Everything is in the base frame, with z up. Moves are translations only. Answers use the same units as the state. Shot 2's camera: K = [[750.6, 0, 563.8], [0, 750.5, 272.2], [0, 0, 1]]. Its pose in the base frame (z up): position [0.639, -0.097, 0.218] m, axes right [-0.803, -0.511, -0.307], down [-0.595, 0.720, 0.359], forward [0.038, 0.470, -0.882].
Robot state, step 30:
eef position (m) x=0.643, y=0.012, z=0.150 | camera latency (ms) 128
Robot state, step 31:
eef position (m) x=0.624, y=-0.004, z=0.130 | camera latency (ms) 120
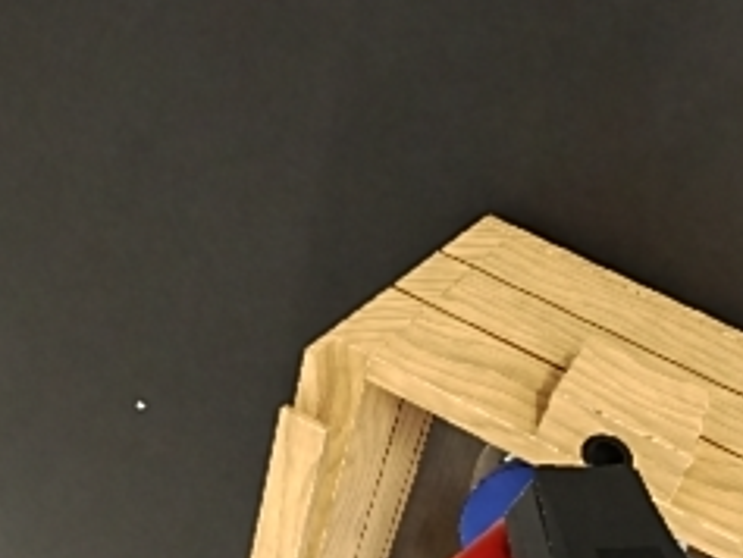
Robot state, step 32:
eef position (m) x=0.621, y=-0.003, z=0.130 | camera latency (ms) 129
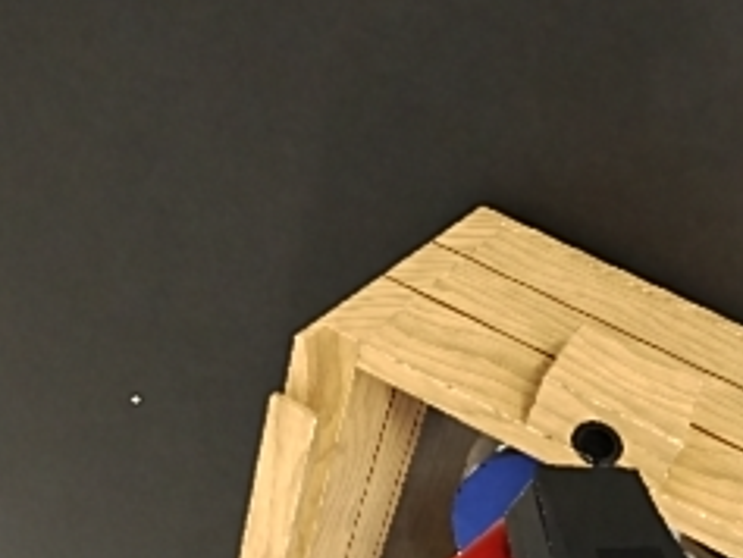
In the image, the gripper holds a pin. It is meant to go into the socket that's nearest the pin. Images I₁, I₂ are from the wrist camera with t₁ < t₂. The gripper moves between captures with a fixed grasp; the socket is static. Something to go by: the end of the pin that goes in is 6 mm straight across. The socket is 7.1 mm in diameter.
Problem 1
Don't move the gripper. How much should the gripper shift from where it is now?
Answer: x=0.000, y=0.000, z=0.000
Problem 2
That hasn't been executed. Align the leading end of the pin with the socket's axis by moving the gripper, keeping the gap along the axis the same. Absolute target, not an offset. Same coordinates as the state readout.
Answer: x=0.628, y=-0.003, z=0.130
